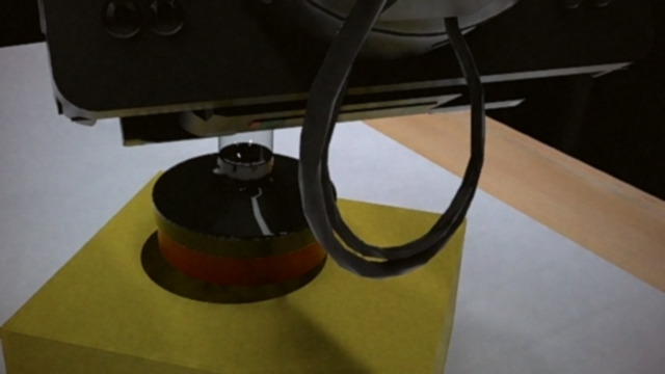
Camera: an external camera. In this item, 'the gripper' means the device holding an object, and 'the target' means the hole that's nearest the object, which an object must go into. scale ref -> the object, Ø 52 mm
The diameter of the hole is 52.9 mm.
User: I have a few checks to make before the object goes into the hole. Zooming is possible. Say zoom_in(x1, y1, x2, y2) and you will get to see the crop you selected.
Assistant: zoom_in(50, 10, 400, 360)
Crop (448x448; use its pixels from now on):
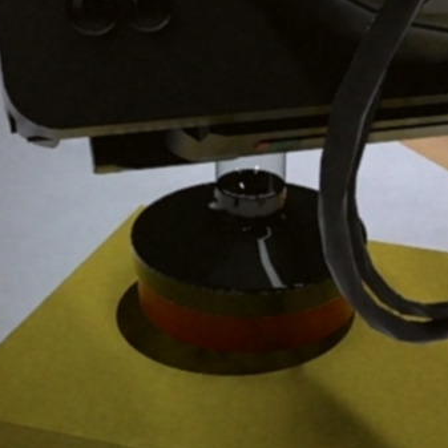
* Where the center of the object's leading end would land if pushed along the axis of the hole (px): x=249, y=294

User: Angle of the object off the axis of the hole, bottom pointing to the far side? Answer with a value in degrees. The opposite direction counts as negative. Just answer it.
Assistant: +1
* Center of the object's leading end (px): x=249, y=291
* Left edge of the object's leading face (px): x=139, y=291
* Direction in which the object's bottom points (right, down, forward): [-0.06, 0.88, 0.47]
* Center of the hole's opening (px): x=236, y=307
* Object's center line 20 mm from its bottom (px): x=250, y=213
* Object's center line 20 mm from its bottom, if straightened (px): x=249, y=212
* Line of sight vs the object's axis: 58 degrees

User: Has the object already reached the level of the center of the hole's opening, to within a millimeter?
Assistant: Yes
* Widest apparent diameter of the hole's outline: 239 px
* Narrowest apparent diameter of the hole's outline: 123 px

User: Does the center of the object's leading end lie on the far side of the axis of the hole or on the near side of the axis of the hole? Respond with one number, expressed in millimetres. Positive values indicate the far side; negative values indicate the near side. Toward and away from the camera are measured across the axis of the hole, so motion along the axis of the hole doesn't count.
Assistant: +5.8

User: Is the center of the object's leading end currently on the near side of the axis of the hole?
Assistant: No
